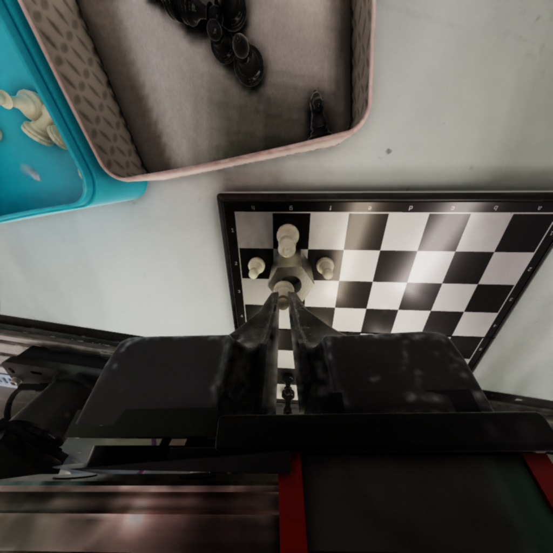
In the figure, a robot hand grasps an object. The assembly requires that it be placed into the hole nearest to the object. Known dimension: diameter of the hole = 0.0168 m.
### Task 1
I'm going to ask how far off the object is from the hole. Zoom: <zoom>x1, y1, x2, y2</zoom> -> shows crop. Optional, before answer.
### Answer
<zoom>240, 220, 340, 320</zoom>
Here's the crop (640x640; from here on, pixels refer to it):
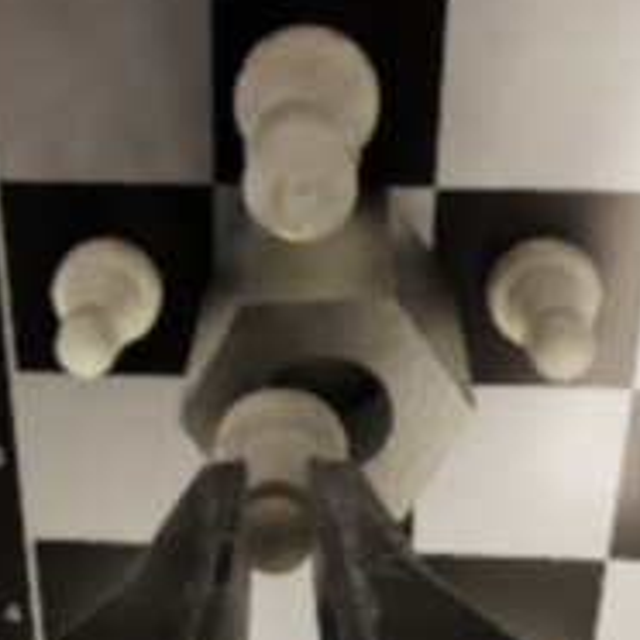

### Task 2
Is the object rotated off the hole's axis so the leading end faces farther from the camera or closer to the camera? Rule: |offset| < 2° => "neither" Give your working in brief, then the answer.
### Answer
If it were straight, the object would be seen about 31° from end-on
It's seen about 30° from end-on
Its rear end leans 31 - 30 = 1° closer to the camera, so its leading end points farther from the camera
=> neither

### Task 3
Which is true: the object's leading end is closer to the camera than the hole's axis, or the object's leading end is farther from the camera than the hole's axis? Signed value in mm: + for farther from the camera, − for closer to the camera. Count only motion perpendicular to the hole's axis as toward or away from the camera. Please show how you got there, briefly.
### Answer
Leading end at (281, 444), hole at (324, 416)
Gap along the axis ≈ 2.7 mm
Pushed straight in, it lands at (282, 433)
Its miss has a component of 18.7 px farther from the camera
Scale that way ≈ 7.02 px/mm
Offset = 18.7 / 7.02 = 2.7 mm
=> 2.7

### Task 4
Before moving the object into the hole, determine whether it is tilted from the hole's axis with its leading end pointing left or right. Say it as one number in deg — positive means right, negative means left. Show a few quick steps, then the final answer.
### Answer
Leading end at (281, 444)
20 mm back along its center line: (275, 535)
If it were straight, that would be at (274, 538)
The difference has a component of 0.8 px right
At about 9.21 px/mm, that's 0.8 / 9.21 = 0.1 mm
Its rear end leans asin(0.1 / 20) = 0° that way
=> 0

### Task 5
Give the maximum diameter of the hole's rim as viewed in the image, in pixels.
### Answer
137 px

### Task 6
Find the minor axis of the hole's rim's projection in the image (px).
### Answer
118 px

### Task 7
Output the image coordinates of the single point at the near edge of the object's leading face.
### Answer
(283, 386)

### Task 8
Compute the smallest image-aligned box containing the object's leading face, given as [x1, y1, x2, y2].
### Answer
[217, 386, 346, 499]

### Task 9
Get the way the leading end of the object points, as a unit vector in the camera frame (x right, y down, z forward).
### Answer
[0.07, -0.44, 0.90]

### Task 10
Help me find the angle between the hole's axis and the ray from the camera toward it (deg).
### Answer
30°

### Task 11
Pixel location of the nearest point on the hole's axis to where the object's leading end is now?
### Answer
(324, 427)
